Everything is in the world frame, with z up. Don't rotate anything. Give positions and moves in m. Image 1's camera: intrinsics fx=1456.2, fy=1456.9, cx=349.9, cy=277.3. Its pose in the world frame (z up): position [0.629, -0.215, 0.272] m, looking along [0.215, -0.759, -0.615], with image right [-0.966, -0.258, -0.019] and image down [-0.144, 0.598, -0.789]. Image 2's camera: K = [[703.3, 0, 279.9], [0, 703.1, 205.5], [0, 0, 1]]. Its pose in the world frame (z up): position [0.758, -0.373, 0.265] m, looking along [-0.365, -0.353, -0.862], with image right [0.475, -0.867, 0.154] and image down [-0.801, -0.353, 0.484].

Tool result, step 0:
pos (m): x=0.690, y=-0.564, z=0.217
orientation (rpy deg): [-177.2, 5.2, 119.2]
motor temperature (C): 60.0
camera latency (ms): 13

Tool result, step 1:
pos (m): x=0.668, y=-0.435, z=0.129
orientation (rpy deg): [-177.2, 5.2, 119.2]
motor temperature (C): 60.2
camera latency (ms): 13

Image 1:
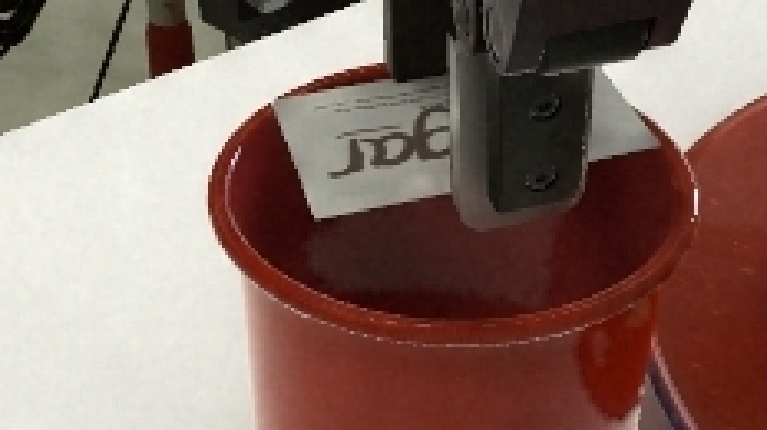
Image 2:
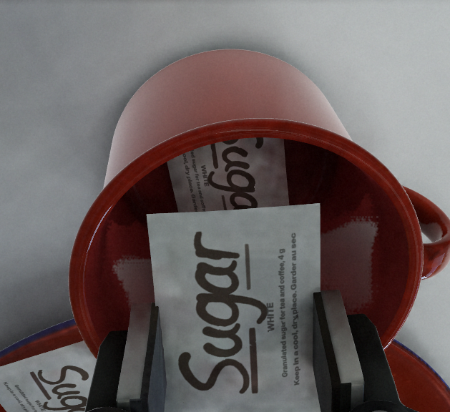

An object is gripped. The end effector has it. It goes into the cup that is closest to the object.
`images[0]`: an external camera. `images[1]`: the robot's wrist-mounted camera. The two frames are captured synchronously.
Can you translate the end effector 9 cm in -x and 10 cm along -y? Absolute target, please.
x=0.578, y=-0.535, z=0.129
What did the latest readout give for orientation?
[-177.2, 5.2, 119.2]
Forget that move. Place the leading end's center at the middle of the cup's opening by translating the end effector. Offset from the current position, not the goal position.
x=-0.001, y=-0.005, z=-0.013
